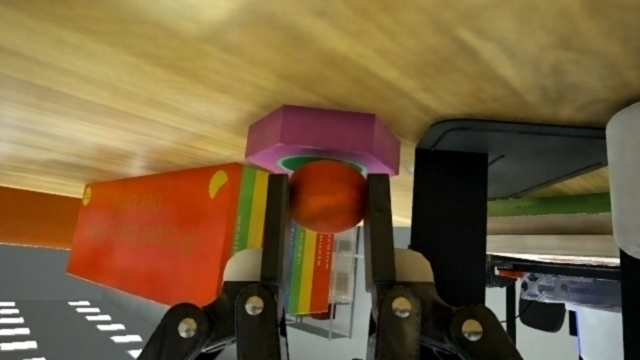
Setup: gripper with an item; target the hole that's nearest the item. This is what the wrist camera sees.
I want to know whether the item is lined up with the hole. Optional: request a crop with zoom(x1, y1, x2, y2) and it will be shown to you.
zoom(200, 70, 420, 290)
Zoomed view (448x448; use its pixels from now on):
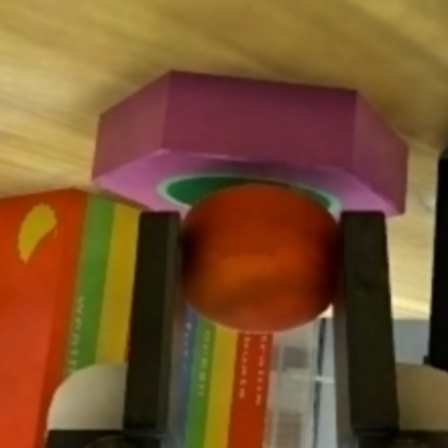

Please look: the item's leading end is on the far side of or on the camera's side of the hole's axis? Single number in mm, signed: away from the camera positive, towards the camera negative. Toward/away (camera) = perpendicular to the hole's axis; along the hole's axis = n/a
-19.5

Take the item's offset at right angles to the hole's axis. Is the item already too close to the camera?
Yes

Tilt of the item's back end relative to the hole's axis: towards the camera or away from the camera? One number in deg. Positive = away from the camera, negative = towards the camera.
-28

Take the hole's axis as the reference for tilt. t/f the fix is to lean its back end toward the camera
false
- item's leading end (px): [260, 234]
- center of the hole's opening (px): [248, 199]
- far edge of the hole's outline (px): [247, 216]
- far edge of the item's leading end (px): [256, 280]
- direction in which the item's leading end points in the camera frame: [0.05, -0.78, 0.63]
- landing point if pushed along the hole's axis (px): [265, 177]
